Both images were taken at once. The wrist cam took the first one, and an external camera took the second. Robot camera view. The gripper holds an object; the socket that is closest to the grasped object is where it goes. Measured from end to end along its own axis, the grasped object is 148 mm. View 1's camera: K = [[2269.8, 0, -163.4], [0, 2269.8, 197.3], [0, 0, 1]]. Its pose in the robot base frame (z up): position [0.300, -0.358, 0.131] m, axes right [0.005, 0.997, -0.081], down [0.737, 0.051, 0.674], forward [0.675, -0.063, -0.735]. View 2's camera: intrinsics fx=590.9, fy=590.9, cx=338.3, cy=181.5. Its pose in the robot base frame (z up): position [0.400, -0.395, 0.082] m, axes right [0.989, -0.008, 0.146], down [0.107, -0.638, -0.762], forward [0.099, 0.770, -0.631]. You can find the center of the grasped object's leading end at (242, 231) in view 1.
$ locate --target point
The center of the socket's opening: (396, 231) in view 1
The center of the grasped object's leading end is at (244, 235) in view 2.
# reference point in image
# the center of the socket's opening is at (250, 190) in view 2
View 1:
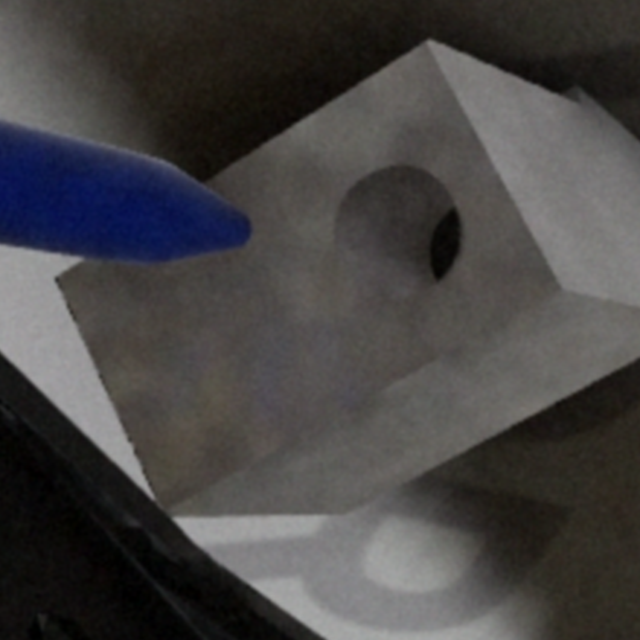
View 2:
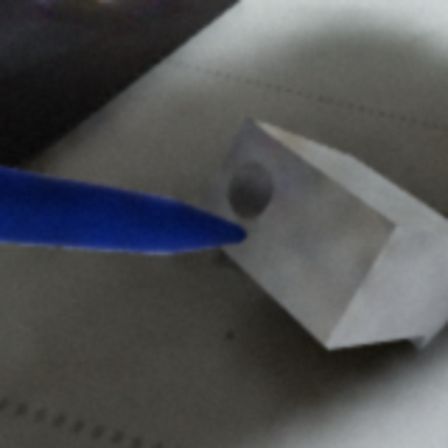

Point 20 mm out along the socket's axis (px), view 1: (254, 196)
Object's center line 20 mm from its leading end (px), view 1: (80, 199)
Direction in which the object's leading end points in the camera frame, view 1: [0.59, 0.10, 0.80]
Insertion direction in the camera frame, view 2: [0.53, 0.16, 0.83]
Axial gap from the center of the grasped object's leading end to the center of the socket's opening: 5.1 mm
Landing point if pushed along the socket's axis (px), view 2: (269, 238)
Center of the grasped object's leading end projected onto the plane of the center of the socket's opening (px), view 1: (278, 238)

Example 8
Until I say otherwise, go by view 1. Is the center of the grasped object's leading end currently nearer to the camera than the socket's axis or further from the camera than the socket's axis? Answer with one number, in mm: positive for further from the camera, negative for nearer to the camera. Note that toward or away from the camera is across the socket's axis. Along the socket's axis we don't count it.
7.5

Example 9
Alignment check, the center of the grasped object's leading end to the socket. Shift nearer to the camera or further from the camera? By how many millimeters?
Nearer, 7.5 mm

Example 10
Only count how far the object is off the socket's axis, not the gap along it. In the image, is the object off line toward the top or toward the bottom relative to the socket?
Toward the bottom

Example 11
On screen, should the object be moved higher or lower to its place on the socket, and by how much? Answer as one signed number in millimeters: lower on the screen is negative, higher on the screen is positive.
+2.1 mm

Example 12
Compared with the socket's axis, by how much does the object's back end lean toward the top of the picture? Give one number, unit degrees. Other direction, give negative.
-0.5

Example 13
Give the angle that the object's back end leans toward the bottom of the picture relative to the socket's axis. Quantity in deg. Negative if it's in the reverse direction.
0.5

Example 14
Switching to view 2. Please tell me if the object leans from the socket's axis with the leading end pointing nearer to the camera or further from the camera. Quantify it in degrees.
Further, 0.4 deg
